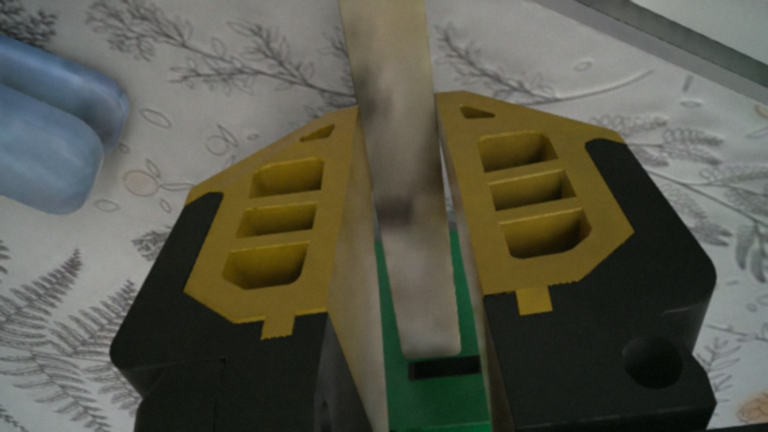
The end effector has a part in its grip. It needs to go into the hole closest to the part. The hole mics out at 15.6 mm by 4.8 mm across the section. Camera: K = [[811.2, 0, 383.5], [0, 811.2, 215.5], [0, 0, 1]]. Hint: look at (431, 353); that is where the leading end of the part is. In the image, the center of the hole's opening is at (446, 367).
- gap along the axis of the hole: 3.6 mm

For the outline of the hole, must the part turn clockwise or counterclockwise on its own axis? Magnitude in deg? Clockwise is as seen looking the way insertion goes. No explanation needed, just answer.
1.7° clockwise
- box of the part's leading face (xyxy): [403, 345, 461, 360]

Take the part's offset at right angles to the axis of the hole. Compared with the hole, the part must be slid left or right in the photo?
Right

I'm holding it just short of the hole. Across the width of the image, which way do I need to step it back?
To the right.

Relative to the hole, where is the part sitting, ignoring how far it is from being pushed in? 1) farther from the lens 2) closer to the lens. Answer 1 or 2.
1

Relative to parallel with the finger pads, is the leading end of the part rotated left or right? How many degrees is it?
1.1° left
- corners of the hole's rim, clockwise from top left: (413, 363), (478, 356), (479, 372), (413, 379)
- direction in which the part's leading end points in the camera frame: [0.13, 0.73, 0.67]
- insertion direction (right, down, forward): [0.21, 0.73, 0.65]
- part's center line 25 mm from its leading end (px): (421, 281)
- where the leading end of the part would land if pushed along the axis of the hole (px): (434, 362)
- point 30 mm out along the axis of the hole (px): (424, 281)

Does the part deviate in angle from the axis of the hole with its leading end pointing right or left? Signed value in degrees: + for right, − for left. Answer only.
-4.4

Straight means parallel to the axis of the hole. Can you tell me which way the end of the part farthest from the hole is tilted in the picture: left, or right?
Right
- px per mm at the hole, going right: 4.2

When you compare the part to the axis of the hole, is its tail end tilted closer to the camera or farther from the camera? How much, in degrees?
1.4° closer
